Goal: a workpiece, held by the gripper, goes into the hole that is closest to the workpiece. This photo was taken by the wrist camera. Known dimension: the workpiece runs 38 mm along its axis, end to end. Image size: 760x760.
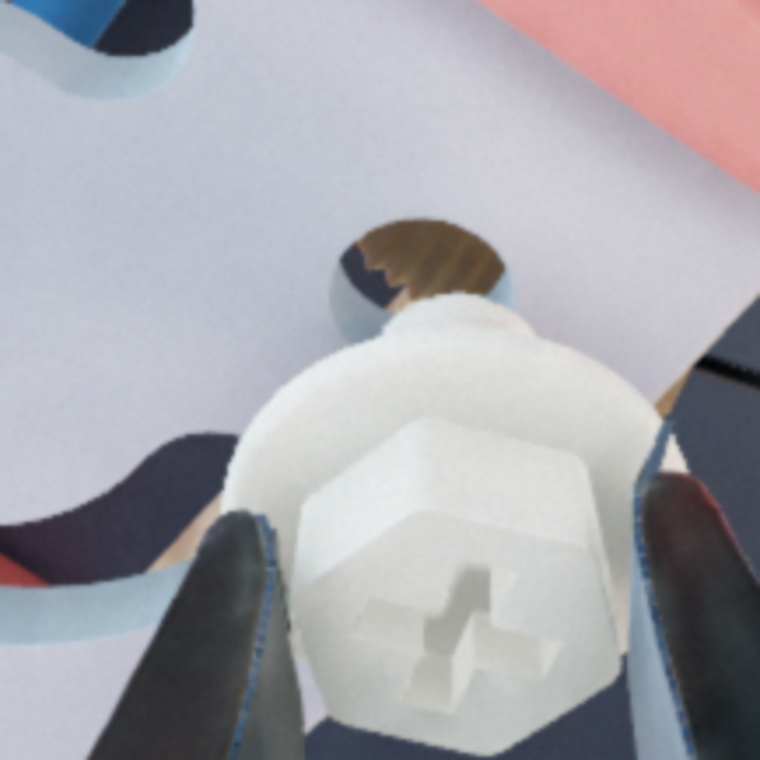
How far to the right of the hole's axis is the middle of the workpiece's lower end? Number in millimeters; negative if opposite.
+2.9

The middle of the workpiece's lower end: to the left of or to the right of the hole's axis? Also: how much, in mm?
2.9 mm right

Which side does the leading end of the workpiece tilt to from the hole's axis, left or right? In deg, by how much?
1° left

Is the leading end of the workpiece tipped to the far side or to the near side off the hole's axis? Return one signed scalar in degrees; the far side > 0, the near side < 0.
+3

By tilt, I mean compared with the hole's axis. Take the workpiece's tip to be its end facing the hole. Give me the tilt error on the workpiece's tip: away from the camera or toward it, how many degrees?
Away from the camera, 3°

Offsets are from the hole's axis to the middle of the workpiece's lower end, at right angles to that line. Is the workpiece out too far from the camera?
Yes

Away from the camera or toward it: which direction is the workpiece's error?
Away from the camera.
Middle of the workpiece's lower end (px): (453, 353)
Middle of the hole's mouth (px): (420, 298)
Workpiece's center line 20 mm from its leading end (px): (452, 486)
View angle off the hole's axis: 31°
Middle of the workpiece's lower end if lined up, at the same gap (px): (420, 308)
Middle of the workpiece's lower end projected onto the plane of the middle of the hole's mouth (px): (453, 343)
